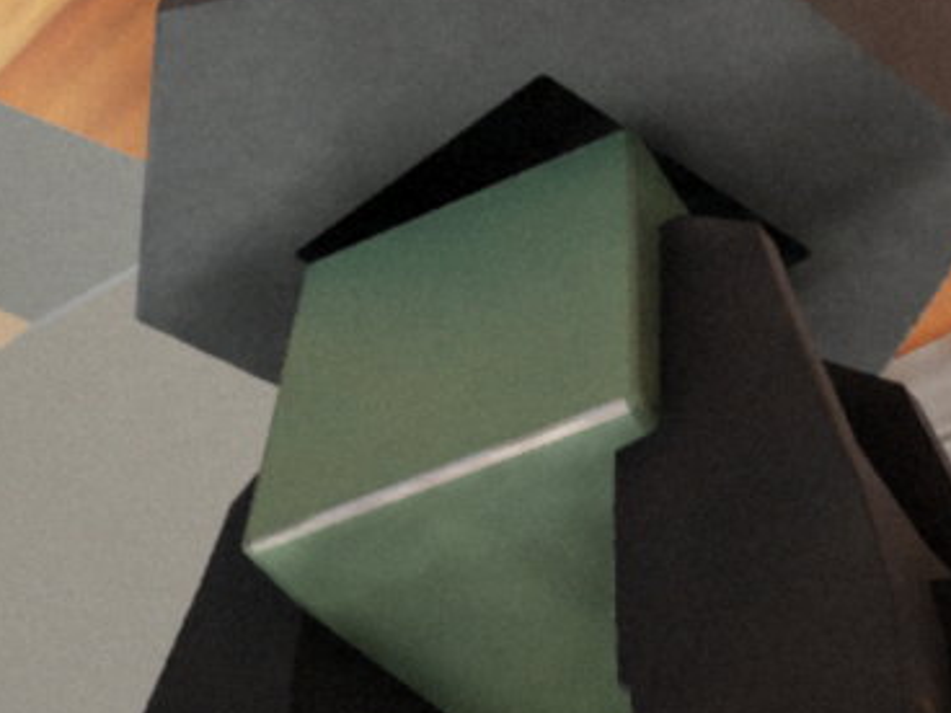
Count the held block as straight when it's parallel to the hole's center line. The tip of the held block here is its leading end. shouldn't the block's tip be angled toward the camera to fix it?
yes
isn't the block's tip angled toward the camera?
no
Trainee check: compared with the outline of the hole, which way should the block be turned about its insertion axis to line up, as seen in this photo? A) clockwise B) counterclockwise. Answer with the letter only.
B
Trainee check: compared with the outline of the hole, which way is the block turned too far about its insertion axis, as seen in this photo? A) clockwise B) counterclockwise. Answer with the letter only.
A
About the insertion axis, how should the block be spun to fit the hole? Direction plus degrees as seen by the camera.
CCW 17.6°
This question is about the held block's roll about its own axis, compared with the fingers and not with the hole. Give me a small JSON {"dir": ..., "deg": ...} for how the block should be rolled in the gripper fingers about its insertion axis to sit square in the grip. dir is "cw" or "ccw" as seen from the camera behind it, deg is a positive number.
{"dir": "ccw", "deg": 8.4}
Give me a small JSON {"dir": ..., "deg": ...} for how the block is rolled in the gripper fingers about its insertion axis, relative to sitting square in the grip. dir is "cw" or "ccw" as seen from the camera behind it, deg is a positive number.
{"dir": "cw", "deg": 8.4}
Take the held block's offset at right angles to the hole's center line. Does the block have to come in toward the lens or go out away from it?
in
